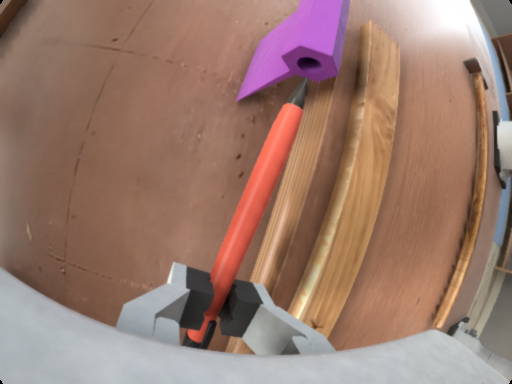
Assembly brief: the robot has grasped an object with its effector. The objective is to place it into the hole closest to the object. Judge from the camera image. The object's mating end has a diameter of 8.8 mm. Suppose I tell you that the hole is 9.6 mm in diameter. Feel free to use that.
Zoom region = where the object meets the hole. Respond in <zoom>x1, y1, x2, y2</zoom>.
<zoom>260, 50, 370, 160</zoom>
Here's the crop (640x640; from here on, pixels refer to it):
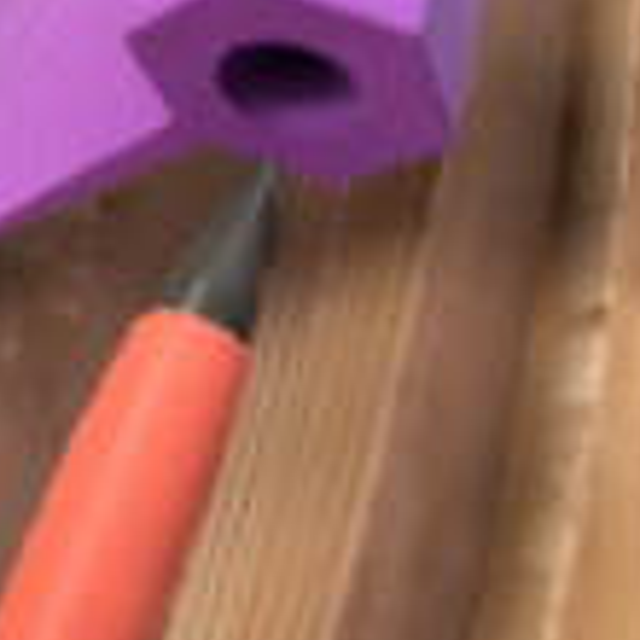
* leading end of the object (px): [273, 156]
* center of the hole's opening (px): [289, 89]
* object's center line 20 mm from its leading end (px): [158, 431]
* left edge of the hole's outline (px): [215, 69]
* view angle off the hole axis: 54 deg
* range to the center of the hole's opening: 8.6 cm
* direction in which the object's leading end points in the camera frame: [0.39, -0.92, -0.08]
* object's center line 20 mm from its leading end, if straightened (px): [195, 436]
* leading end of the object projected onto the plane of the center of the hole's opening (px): [290, 93]
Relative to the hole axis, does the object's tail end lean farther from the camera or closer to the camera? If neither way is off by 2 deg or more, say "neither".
farther
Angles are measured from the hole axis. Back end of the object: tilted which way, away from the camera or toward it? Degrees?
Away from the camera, 4°
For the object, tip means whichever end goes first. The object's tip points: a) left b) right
b
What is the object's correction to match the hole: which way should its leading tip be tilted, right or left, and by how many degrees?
Left, 6 degrees
